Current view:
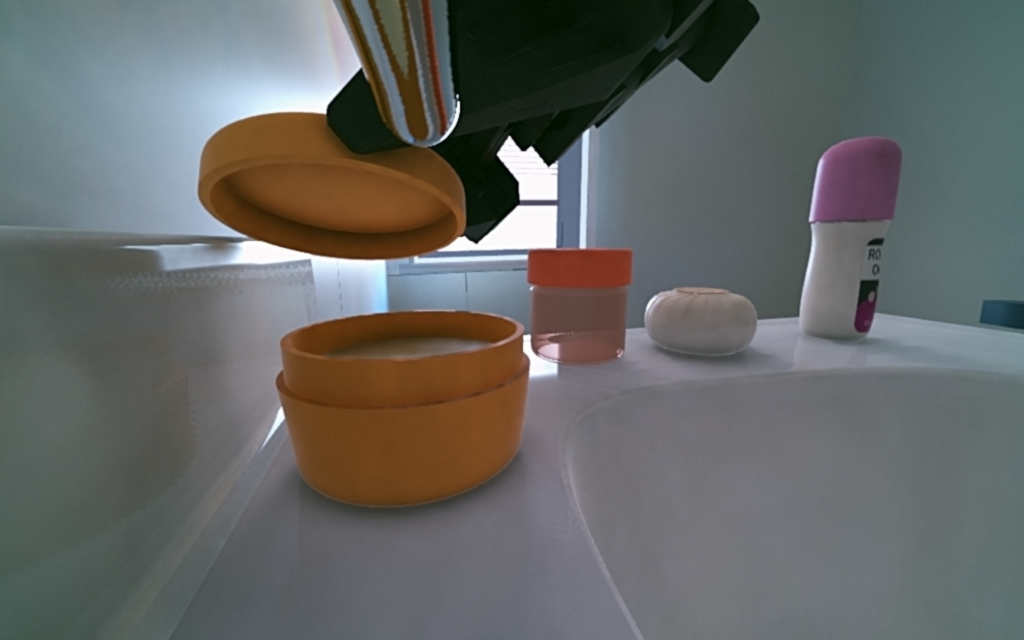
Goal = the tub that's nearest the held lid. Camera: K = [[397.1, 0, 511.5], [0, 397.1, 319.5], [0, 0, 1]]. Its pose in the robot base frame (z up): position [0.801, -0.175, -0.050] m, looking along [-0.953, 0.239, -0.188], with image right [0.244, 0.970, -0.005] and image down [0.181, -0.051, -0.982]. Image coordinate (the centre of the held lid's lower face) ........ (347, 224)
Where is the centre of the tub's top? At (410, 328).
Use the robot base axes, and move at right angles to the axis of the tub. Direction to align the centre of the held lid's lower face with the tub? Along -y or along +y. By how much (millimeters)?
17 mm +y
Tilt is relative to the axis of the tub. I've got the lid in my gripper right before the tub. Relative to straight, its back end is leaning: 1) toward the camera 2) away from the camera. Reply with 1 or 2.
2
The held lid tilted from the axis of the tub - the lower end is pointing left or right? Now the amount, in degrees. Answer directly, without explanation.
4.2° left
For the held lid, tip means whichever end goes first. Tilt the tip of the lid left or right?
Right
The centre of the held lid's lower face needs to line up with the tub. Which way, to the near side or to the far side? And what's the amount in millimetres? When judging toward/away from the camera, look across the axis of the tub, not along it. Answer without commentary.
18 mm to the near side
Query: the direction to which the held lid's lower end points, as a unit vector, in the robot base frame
[0.35, -0.05, -0.94]
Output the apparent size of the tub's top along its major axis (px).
245
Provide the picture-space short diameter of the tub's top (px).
50
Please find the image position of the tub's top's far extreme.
(403, 310)
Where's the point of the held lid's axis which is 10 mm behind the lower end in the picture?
(348, 194)
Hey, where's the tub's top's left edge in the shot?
(281, 337)
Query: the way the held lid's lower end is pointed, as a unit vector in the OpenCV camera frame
[0.05, 0.98, -0.17]
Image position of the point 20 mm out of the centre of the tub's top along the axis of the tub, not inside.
(406, 260)
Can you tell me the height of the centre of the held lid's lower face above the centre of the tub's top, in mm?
31
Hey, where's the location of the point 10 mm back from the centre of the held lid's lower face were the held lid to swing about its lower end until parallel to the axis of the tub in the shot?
(344, 190)
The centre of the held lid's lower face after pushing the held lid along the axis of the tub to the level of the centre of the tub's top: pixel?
(355, 321)
